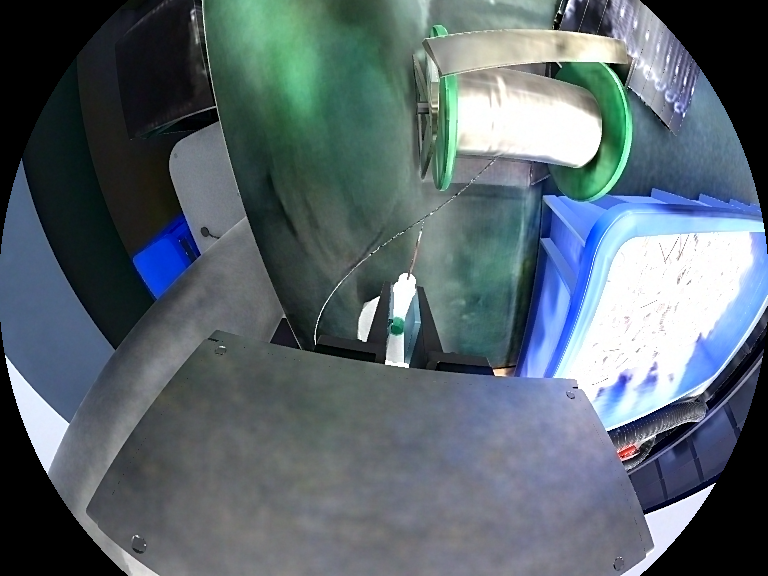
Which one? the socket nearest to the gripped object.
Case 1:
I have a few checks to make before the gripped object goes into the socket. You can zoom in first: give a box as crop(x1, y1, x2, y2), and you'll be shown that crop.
crop(330, 270, 430, 370)
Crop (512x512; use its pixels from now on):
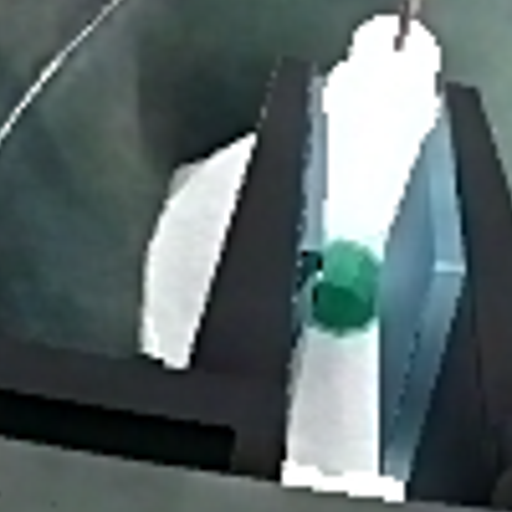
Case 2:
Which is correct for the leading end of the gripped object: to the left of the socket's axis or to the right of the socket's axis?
Left
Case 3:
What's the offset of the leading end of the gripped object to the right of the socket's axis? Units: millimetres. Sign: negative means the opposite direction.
-2.7
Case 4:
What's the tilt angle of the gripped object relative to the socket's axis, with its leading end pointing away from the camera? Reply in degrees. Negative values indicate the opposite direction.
-1
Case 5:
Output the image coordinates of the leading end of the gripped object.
(349, 205)
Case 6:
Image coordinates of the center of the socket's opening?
(341, 287)
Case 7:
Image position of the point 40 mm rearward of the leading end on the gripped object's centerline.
(405, 20)
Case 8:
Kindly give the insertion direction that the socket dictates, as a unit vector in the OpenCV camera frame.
[-0.11, 0.54, 0.84]
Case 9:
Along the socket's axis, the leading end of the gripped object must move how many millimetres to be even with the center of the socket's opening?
26.9 mm
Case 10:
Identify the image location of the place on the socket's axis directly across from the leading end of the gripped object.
(373, 201)
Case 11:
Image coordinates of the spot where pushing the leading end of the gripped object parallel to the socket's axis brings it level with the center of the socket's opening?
(320, 291)
